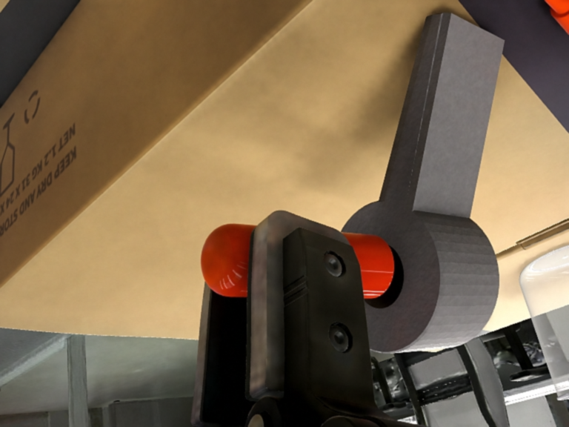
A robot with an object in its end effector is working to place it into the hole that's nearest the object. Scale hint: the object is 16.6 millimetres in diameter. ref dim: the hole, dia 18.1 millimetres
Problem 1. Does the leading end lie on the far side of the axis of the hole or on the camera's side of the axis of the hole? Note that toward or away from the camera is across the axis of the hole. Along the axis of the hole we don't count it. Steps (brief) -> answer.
Leading end at (371, 266), hole at (378, 275)
Gap along the axis ≈ 6.4 mm
Pushed straight in, it lands at (388, 267)
Its miss has a component of 9.7 px towards the camera
Scale that way ≈ 2.7 px/mm
Offset = 9.7 / 2.7 = 3.6 mm
Final answer: camera's side
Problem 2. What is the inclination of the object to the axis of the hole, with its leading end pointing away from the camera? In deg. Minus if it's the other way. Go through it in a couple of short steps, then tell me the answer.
Leading end at (371, 266)
30 mm back along its center line: (277, 262)
If it were straight, that would be at (279, 262)
The difference has a component of 1.1 px away from the camera
At about 2.48 px/mm, that's 1.1 / 2.48 = 0.4 mm
Its rear end leans asin(0.4 / 30) = 1° that way, so its leading end points towards the camera
Final answer: -1
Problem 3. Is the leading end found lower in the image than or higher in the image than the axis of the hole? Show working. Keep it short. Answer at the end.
Leading end at (371, 266), hole at (378, 275)
Gap along the axis ≈ 6.4 mm
Pushed straight in, it lands at (388, 267)
Its miss has a component of 8.3 px up in the image
Scale that way ≈ 3.67 px/mm
Offset = 8.3 / 3.67 = 2.3 mm
Final answer: higher
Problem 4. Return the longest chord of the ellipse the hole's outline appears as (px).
66
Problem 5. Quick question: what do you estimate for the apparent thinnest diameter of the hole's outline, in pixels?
48
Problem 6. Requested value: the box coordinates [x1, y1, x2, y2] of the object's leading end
[350, 234, 395, 298]
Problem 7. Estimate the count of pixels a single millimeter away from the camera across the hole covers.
2.6
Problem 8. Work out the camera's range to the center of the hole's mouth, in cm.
14.5 cm
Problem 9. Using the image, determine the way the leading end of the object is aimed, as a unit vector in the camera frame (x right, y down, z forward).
[0.82, 0.09, 0.56]
